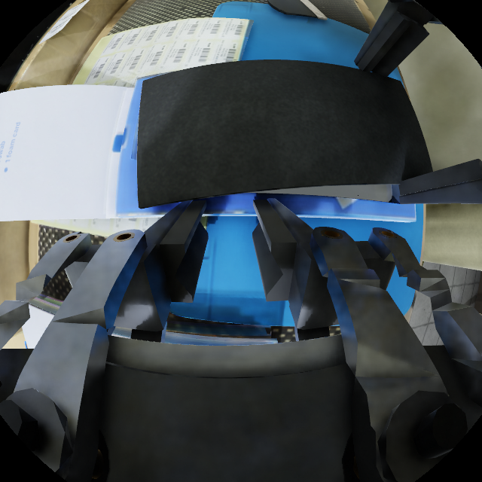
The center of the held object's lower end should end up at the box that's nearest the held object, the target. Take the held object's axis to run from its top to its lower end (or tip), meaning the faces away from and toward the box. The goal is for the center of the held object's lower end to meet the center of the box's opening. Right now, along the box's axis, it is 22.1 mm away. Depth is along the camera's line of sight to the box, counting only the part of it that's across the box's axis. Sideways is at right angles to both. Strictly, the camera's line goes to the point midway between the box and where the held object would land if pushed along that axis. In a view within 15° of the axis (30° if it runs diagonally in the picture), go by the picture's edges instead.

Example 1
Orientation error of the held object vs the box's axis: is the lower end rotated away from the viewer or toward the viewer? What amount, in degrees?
1.5° away
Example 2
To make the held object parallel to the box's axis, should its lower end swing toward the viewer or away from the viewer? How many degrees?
1.5° toward
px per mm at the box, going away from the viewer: 1.3
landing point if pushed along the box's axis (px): (294, 131)
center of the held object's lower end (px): (306, 113)
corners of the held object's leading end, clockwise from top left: (143, 82), (399, 82), (433, 185), (140, 209)
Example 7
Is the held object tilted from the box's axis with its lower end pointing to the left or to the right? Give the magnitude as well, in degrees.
2.1° right
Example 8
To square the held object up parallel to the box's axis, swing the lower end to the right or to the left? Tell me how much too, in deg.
2.1° left
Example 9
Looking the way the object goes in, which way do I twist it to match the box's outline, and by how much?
Clockwise, 6.8°
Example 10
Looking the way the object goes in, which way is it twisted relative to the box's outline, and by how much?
Counterclockwise, 6.8°
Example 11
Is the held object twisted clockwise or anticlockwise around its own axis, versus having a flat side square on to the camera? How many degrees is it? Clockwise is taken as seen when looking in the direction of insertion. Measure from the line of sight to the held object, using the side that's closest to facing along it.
34.2° anticlockwise
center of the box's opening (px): (287, 129)
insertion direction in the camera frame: [-0.03, -0.03, 1.00]
